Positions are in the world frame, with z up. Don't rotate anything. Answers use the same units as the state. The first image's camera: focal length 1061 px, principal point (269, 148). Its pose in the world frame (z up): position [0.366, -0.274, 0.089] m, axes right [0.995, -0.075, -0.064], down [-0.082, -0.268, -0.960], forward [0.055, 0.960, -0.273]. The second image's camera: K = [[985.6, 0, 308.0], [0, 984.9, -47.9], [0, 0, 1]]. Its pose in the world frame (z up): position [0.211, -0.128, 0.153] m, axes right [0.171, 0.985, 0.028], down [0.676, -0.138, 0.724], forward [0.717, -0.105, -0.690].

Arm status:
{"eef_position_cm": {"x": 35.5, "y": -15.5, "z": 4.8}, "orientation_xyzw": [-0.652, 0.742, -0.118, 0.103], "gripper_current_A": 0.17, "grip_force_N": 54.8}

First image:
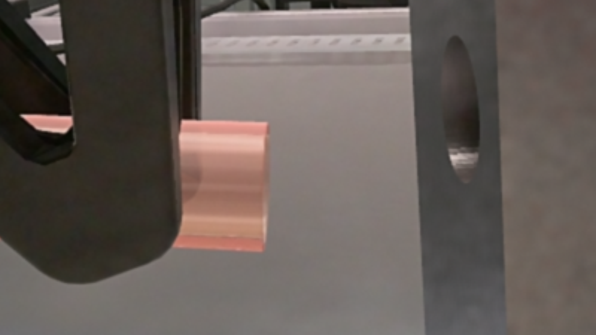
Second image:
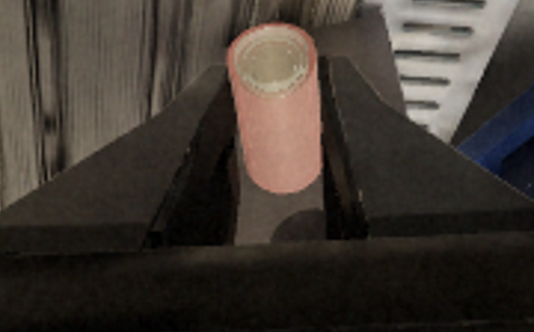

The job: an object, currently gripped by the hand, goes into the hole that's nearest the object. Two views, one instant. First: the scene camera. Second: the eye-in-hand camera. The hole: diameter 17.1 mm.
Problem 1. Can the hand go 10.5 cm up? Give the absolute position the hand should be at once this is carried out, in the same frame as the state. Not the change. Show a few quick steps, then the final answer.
Now at {"x": 35.5, "y": -15.5, "z": 4.8}
Move by {"x": 0.0, "y": 0.0, "z": 10.5}
x: 35.5 + 0.0 = 35.5
y: -15.5 + 0.0 = -15.5
z: 4.8 + 10.5 = 15.3
Answer: {"x": 35.5, "y": -15.5, "z": 15.3}
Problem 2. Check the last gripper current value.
0.17 A
